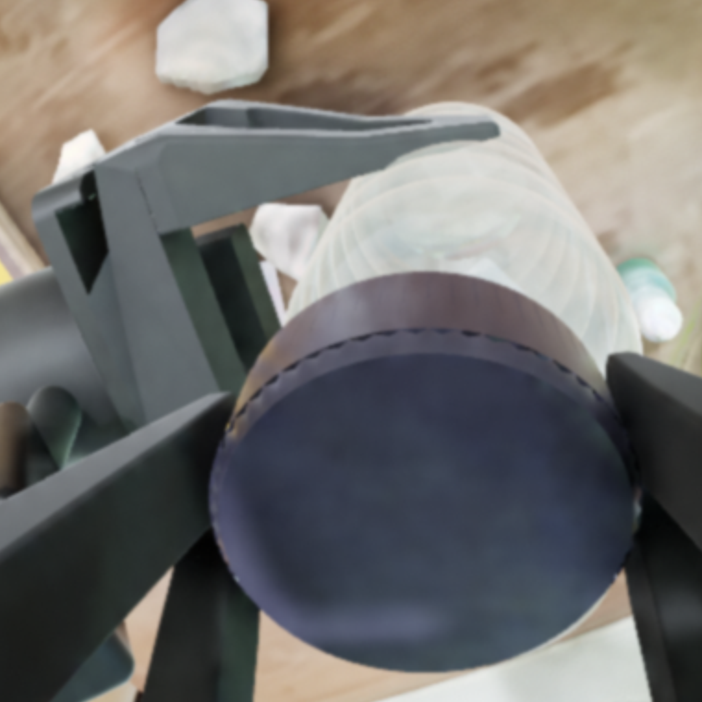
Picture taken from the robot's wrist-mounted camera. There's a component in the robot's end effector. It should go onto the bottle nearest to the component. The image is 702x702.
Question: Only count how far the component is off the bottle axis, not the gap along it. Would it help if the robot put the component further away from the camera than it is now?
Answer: Yes

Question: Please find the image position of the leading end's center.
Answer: (425, 451)

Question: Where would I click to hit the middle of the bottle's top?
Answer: (468, 569)

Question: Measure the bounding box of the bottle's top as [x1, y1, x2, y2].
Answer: [317, 443, 619, 663]

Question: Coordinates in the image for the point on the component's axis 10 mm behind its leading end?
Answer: (426, 513)

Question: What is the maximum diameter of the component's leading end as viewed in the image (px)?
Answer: 376 px

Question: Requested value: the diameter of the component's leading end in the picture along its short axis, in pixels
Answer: 316 px

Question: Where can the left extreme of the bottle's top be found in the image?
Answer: (317, 567)

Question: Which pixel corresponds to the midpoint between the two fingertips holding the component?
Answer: (425, 424)

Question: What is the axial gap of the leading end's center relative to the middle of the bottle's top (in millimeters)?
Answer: 3.0 mm

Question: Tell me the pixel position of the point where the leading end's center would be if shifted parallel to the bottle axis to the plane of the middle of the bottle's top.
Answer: (426, 435)
